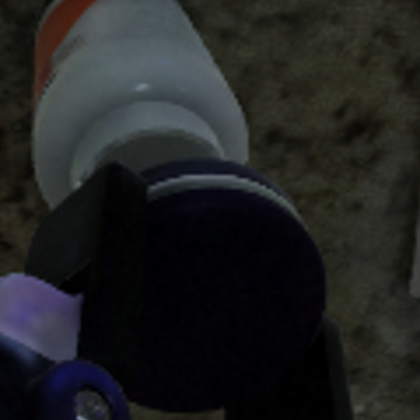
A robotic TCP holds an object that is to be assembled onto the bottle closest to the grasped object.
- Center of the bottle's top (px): (156, 201)
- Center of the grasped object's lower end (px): (190, 263)
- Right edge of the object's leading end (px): (302, 228)
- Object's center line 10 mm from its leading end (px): (201, 298)
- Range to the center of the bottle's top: 17.2 cm
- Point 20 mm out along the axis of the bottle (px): (170, 253)
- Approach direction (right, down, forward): [-0.20, -0.37, 0.91]
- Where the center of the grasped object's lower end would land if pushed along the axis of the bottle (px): (161, 171)
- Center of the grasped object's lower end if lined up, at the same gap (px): (183, 299)
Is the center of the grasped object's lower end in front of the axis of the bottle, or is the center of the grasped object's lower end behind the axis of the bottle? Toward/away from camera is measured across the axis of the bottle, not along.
In front
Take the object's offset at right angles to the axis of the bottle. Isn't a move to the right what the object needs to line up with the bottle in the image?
No
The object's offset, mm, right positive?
2.8 mm
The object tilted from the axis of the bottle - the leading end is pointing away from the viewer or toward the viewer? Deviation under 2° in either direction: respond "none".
none
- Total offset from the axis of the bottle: 7.2 mm
